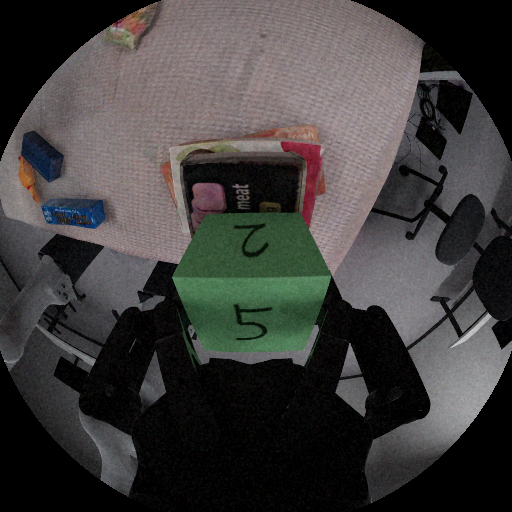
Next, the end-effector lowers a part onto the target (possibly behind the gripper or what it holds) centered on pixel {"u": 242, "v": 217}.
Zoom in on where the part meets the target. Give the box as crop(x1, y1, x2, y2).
crop(130, 140, 400, 410)
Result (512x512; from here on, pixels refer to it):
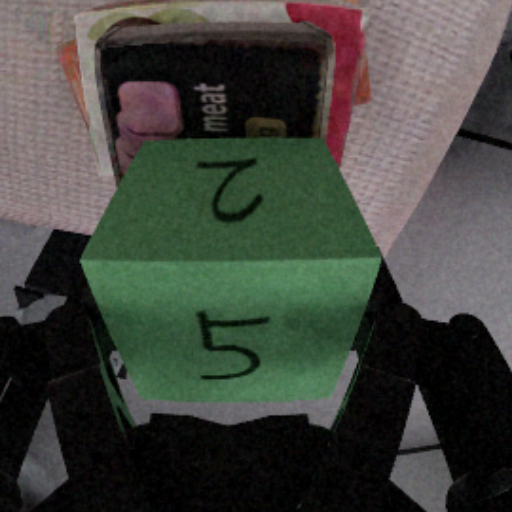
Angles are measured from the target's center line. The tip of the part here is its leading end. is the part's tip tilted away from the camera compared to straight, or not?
yes
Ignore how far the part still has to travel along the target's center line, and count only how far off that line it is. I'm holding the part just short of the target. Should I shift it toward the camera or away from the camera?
I should shift it toward the camera.
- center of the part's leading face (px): (234, 213)
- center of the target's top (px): (213, 146)
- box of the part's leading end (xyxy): [143, 137, 323, 272]
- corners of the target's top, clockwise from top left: (91, 59), (336, 53), (314, 223), (124, 222)
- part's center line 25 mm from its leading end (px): (234, 251)
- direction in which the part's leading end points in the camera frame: [0.00, -0.58, 0.82]
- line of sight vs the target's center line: 27°
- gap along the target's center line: 6.3 mm
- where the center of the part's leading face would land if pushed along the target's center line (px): (235, 204)
